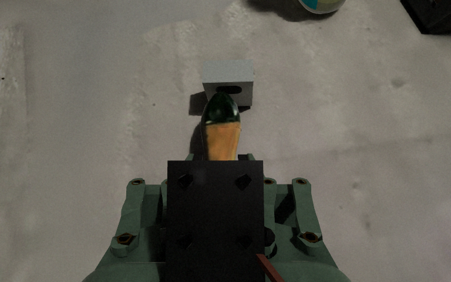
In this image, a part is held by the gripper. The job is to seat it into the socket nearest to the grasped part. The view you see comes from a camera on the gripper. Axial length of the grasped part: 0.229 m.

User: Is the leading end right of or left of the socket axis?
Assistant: Left
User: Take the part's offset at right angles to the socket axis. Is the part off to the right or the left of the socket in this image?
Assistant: The left
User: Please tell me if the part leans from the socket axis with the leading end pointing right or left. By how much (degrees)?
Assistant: 1° left
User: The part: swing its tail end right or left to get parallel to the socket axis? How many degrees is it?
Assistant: 1° left
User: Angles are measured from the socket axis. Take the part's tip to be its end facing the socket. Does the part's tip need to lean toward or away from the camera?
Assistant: It needs to lean toward the camera.
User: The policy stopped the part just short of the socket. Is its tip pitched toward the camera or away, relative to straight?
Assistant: Its tip is pitched away from the camera.
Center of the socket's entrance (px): (228, 90)
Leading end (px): (221, 91)
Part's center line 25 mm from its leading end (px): (221, 114)
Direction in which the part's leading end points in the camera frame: [0.01, -0.93, 0.36]
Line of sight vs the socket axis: 59°
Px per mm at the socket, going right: 1.0
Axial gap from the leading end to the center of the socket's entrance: 1 mm
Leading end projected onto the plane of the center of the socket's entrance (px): (221, 90)
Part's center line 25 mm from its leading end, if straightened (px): (220, 115)
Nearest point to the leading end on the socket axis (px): (228, 91)
